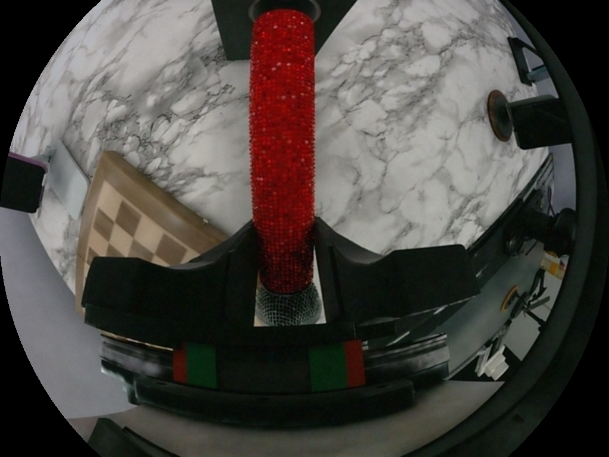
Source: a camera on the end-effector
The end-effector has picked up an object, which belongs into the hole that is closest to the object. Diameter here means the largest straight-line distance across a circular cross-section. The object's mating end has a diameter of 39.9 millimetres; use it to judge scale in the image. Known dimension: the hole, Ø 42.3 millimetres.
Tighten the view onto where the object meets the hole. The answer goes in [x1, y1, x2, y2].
[130, 0, 400, 270]
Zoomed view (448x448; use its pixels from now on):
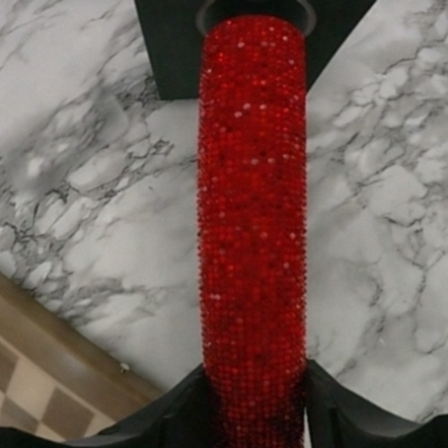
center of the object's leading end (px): [254, 39]
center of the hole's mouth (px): [255, 21]
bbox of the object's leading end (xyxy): [206, 13, 301, 61]
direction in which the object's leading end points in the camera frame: [0.00, -0.94, -0.34]
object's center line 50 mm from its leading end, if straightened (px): [251, 143]
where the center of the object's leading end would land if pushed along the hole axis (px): [254, 24]
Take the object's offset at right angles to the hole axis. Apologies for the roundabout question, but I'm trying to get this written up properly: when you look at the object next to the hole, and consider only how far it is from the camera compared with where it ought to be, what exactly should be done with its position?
Move it closer to the camera
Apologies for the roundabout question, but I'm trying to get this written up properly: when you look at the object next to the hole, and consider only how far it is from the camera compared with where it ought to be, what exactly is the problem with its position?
It's too far from the camera
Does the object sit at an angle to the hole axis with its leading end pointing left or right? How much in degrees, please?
left, 0.4°
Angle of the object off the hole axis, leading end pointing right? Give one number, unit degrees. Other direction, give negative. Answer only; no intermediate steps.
-0.4
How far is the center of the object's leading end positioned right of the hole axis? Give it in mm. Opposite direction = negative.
-0.3
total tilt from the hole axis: 1.0°
